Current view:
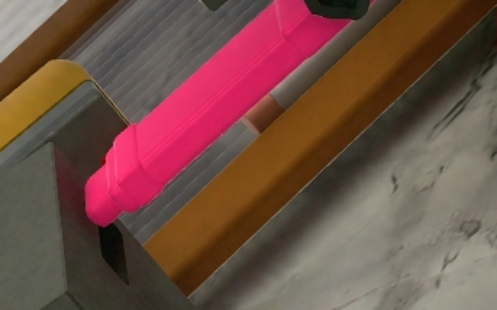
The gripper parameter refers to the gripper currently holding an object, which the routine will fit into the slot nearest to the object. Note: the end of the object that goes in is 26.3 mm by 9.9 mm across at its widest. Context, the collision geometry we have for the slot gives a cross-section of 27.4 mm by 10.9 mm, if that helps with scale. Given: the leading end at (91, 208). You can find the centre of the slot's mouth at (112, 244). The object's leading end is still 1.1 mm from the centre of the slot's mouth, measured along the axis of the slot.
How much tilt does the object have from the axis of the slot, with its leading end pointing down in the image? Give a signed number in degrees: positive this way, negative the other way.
7
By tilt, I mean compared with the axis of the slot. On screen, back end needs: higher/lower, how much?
Lower, 7°
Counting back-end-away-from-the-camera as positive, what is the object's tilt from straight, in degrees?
-2 degrees
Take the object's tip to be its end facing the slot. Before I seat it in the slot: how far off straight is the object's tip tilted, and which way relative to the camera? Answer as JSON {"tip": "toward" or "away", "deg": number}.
{"tip": "away", "deg": 2}
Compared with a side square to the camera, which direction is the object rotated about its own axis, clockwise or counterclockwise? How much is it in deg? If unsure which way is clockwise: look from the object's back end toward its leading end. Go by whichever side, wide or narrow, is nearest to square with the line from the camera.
Counterclockwise, 19°
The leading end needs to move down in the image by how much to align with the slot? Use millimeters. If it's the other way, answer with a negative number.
10
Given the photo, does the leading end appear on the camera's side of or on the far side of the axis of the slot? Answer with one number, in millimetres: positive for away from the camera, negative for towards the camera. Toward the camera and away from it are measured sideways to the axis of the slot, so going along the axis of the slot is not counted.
-1
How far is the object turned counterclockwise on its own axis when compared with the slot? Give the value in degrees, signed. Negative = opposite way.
-4
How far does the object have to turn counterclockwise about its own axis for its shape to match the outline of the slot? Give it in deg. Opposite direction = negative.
4
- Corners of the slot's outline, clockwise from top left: (95, 201), (121, 232), (129, 288), (101, 257)
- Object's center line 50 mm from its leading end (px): (243, 71)
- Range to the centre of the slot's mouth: 69.8 cm
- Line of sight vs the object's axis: 74°
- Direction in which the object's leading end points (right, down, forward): [-0.72, 0.64, 0.26]
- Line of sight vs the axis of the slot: 76°
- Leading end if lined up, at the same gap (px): (115, 242)
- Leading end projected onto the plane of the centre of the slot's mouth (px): (87, 211)
